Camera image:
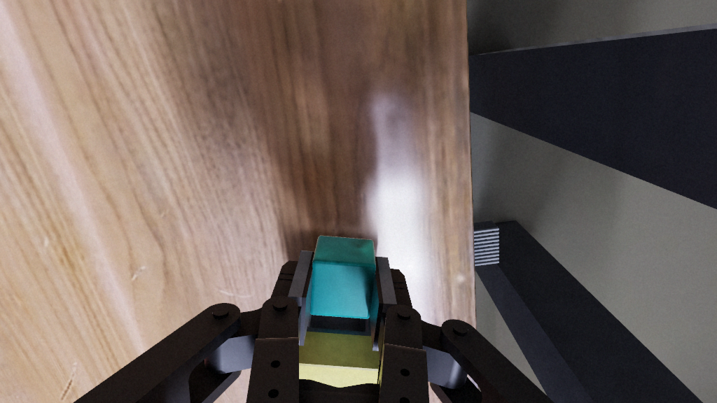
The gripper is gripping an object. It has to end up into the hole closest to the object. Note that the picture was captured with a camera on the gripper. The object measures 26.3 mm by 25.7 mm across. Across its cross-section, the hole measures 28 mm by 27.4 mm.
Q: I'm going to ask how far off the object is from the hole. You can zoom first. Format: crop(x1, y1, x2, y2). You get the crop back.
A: crop(250, 200, 420, 370)
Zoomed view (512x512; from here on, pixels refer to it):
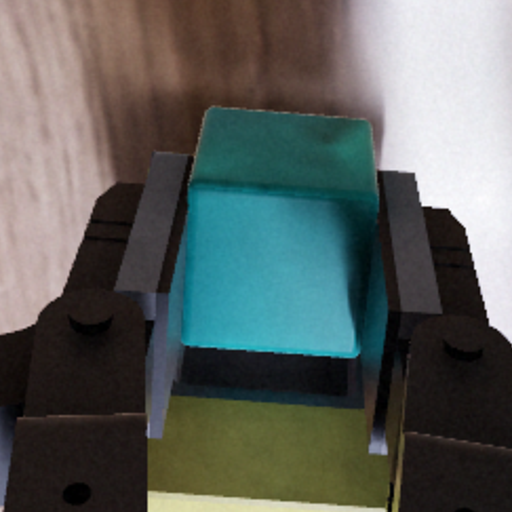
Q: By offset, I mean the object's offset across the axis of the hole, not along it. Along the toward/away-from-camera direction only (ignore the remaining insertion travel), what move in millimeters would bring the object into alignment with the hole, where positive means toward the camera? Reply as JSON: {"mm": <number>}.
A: {"mm": -3}
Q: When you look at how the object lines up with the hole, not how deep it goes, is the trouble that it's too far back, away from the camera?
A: No
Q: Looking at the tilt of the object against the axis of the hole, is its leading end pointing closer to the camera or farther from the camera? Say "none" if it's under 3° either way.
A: closer
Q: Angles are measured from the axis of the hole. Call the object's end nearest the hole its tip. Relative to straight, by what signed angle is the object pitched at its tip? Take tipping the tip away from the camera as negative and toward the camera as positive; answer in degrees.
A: +22°
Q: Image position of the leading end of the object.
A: (272, 303)
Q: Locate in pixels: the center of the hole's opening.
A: (270, 311)
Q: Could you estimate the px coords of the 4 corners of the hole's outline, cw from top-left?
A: (193, 235), (358, 248), (356, 397), (170, 383)
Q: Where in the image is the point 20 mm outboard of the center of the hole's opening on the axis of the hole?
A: (277, 234)
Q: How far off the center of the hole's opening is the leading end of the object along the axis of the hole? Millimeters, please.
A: 7 mm
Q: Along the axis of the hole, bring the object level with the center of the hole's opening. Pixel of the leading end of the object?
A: (270, 327)
